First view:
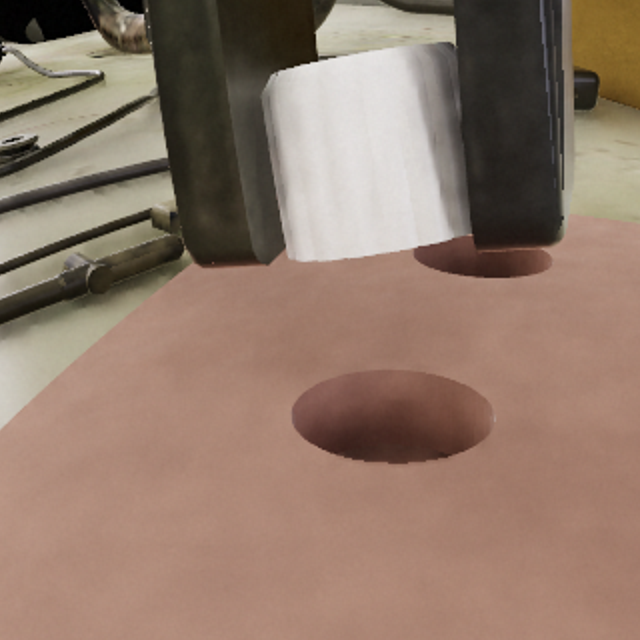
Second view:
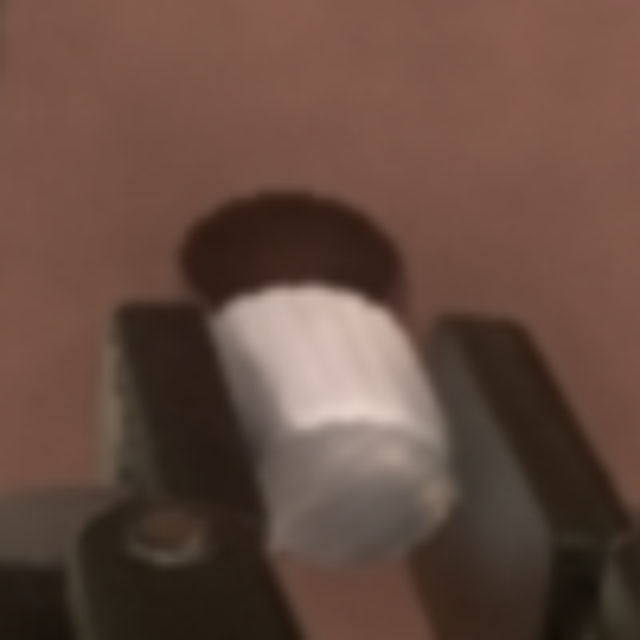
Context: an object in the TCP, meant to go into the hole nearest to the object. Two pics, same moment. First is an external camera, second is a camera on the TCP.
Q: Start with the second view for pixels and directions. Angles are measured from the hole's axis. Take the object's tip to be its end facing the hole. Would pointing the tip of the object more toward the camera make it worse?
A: Yes
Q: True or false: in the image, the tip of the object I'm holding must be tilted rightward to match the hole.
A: True
